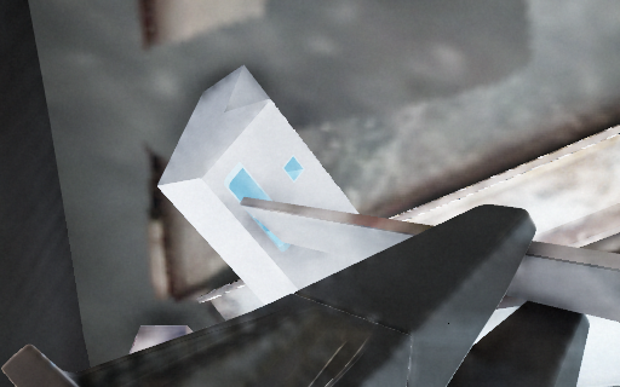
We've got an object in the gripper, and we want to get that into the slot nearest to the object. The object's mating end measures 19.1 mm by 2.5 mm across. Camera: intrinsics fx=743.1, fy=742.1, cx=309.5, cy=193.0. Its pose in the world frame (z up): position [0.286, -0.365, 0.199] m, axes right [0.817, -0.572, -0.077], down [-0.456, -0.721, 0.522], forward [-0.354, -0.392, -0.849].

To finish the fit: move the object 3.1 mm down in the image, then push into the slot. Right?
Not yet. That move goes the wrong way. Swing the object's tail end 9° up in the image and 3° farther from the camera, pivoting on its leading end. Turn it 11° clockwise, as seen from its tail end. Move the object 3.1 mm up in the image. Then slide it straight in.

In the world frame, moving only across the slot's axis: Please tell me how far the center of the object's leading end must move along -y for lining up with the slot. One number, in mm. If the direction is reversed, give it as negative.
-1.7

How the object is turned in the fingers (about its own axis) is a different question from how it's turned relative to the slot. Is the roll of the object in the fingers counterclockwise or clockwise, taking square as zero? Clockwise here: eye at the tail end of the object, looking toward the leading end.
Counterclockwise

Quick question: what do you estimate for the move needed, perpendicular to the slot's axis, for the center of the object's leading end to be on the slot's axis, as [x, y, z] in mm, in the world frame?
[1.6, 1.7, -2.3]

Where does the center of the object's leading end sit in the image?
(262, 220)

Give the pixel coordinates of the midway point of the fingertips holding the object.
(530, 253)

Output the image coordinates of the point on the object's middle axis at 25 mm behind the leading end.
(318, 231)

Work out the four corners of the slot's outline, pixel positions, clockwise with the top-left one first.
(242, 167), (294, 229), (280, 248), (227, 185)

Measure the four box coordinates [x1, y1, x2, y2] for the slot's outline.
[227, 167, 294, 248]

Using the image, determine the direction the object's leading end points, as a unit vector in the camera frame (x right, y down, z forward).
[-0.59, -0.08, 0.80]

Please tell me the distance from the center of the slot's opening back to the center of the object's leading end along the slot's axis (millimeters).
1.1

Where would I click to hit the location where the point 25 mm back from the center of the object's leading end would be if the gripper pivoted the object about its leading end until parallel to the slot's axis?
(322, 214)

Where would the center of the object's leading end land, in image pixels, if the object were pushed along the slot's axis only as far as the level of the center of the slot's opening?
(259, 220)

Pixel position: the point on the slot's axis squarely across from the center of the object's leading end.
(264, 208)
